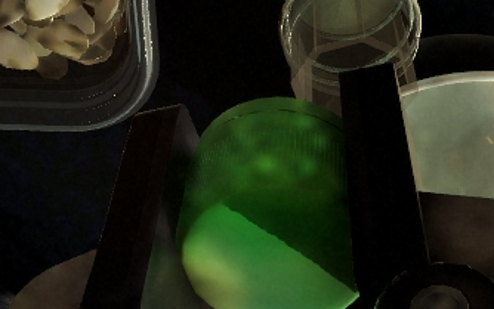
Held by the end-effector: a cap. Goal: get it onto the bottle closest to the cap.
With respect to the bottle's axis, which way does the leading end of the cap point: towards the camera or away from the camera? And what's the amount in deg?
Away, 5 deg

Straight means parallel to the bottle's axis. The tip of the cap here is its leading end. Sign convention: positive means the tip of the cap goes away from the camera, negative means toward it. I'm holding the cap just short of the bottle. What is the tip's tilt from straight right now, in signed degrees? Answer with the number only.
5

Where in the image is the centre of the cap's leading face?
[280, 169]

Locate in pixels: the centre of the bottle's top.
[354, 87]

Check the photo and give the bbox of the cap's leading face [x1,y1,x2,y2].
[194, 96, 368, 235]

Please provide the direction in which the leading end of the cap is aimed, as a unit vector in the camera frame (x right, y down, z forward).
[0.10, -0.55, 0.83]

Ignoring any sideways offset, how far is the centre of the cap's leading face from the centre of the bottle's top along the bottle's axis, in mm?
20.7 mm

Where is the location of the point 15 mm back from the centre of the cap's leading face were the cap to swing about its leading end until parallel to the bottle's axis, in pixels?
[277, 248]

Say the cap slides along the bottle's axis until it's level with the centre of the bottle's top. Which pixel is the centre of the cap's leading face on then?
[282, 85]
